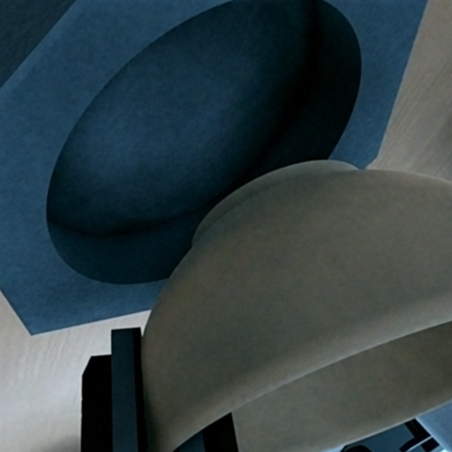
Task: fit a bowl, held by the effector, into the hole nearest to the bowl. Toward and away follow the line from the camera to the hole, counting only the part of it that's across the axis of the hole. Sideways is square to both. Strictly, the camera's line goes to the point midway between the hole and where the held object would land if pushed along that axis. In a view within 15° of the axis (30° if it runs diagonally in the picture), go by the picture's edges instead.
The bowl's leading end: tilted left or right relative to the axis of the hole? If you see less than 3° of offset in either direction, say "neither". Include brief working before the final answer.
Leading end at [278, 222]
50 mm back along its center line: [355, 396]
If it were straight, that would be at [397, 375]
The difference has a component of 46.3 px left
At about 4.37 px/mm, that's 46.3 / 4.37 = 10.6 mm
Its back end leans asin(10.6 / 50) = 12° that way, so its leading end points right
So: right
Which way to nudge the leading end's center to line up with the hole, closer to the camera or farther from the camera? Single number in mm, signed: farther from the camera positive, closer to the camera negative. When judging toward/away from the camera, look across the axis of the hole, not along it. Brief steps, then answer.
Leading end at [278, 222], hole at [212, 166]
Gap along the axis ≈ 9.0 mm
Pushed straight in, it lands at [260, 199]
Its miss has a component of 55.2 px farther from the camera
Scale that way ≈ 2.1 px/mm
Offset = 55.2 / 2.1 = 26.3 mm
So: -26.3
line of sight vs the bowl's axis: 62°
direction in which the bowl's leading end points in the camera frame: [-0.31, -0.88, 0.37]
